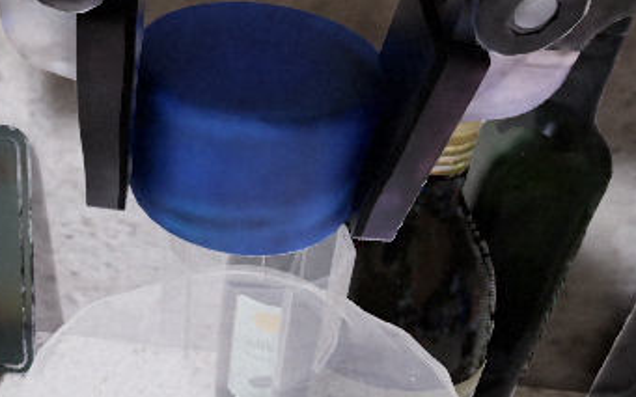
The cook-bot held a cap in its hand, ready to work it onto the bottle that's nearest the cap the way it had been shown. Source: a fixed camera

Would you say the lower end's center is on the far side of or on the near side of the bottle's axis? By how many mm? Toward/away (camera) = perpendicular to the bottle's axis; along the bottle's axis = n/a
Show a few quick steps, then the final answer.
Lower end at (238, 184), bottle at (256, 237)
Gap along the axis ≈ 7.3 mm
Pushed straight on, it lands at (236, 217)
Its miss has a component of 17.6 px to the far side
Scale that way ≈ 2.67 px/mm
Offset = 17.6 / 2.67 = 6.6 mm
Answer: far side, 6.6 mm

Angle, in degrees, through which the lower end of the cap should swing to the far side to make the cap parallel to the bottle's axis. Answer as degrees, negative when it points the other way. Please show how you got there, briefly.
If it were straight, the cap would be seen about 63° from end-on
It's seen about 54° from end-on
Its back end leans 63 - 54 = 9° to the near side, so its lower end points to the far side
Answer: -9

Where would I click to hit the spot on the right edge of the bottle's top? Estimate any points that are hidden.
(355, 245)

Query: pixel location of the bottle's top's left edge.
(160, 229)

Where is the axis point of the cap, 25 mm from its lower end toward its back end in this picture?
(261, 60)

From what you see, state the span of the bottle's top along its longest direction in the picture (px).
195 px

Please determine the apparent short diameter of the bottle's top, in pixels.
102 px
